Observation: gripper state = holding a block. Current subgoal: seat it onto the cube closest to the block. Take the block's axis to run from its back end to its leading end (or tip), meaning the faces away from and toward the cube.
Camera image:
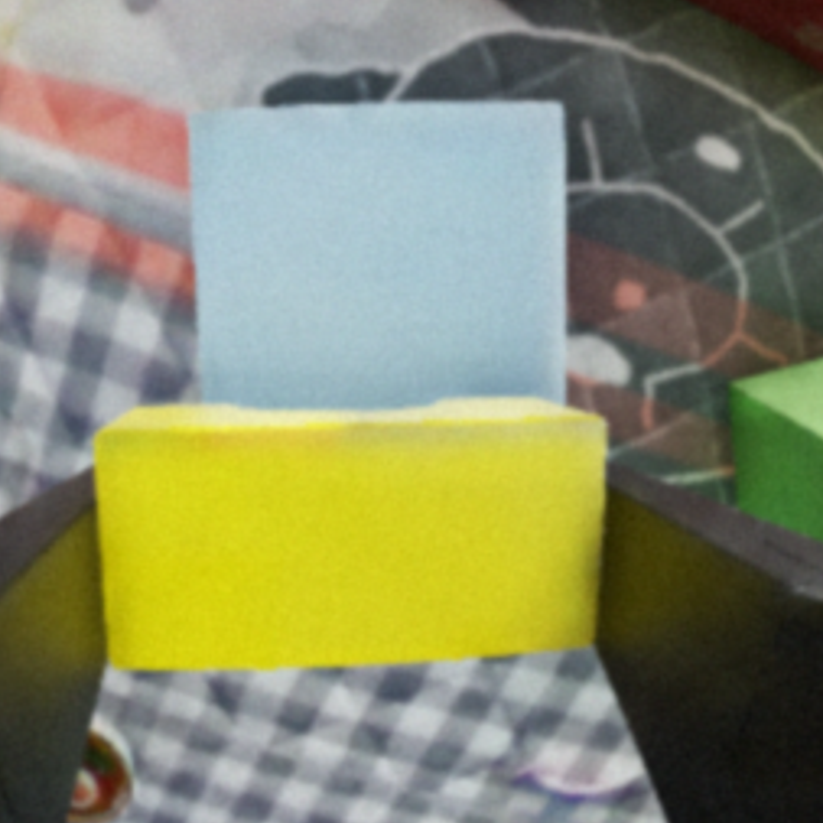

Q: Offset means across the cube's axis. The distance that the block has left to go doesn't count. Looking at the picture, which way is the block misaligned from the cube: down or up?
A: Down
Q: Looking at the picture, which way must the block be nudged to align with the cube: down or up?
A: Up
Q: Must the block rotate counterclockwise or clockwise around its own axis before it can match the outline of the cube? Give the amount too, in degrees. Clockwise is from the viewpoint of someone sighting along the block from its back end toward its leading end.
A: counterclockwise, 1 degree
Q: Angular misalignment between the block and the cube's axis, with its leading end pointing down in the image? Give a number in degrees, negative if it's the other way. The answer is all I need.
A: 8
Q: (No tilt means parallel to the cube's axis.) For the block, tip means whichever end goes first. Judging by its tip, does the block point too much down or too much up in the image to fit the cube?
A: down
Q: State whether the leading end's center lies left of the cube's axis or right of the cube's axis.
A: left
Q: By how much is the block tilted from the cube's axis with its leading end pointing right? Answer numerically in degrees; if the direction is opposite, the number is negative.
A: -7
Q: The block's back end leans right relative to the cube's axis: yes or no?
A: yes
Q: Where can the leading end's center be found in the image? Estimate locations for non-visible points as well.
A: x=339, y=500
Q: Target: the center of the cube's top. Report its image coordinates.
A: x=382, y=297
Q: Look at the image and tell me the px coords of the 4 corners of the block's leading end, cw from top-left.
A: x=130, y=406, x=536, y=395, x=530, y=584, x=141, y=599
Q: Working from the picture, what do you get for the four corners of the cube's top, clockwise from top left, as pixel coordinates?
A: x=185, y=110, x=567, y=100, x=563, y=480, x=205, y=484
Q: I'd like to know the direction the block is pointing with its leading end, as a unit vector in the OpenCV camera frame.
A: [-0.02, -0.08, 1.00]
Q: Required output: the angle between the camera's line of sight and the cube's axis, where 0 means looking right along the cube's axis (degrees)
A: 6 degrees
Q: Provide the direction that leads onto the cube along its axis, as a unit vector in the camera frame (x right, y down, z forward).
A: [0.11, -0.22, 0.97]
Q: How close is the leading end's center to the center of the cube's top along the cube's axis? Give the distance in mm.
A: Unclear when looking along the axis: probably 3 to 17 mm. A look from the side would settle it.
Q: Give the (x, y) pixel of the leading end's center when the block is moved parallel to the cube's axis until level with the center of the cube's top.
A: x=343, y=468
